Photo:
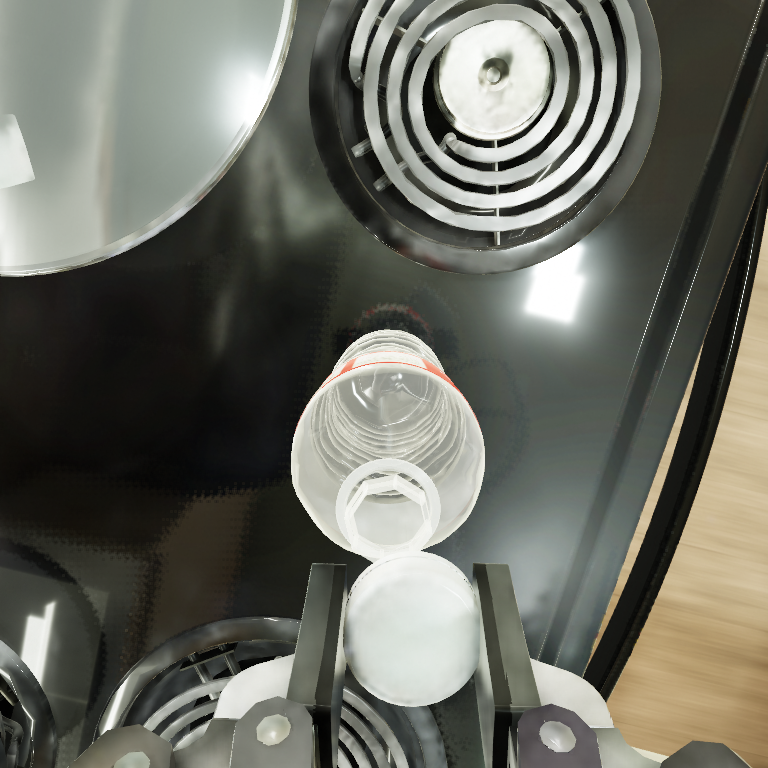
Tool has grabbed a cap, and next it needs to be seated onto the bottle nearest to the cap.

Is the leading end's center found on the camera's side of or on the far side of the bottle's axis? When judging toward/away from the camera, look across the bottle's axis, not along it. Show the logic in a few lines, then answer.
Leading end at (411, 615), bottle at (388, 526)
Gap along the axis ≈ 31.5 mm
Pushed straight on, it lands at (408, 547)
Its miss has a component of 21.0 px away from the camera
Scale that way ≈ 3.58 px/mm
Offset = 21.0 / 3.58 = 5.9 mm
=> Far side

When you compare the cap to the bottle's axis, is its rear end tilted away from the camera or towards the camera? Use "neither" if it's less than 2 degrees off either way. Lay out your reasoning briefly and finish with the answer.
Leading end at (411, 615)
10 mm back along its center line: (411, 637)
If it were straight, that would be at (412, 644)
The difference has a component of 6.6 px towards the camera
At about 4.62 px/mm, that's 6.6 / 4.62 = 1.4 mm
Its rear end leans asin(1.4 / 10) = 8° that way, so its leading end points away from the camera
=> Towards

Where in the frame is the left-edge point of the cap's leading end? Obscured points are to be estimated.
(344, 614)

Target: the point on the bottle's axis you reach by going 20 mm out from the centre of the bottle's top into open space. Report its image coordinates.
(387, 563)

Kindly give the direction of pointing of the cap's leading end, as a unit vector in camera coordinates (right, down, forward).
[0.04, -0.05, 1.00]

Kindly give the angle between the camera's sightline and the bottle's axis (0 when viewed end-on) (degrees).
24 degrees

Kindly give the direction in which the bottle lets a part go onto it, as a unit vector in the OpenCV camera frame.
[0.02, -0.19, 0.98]
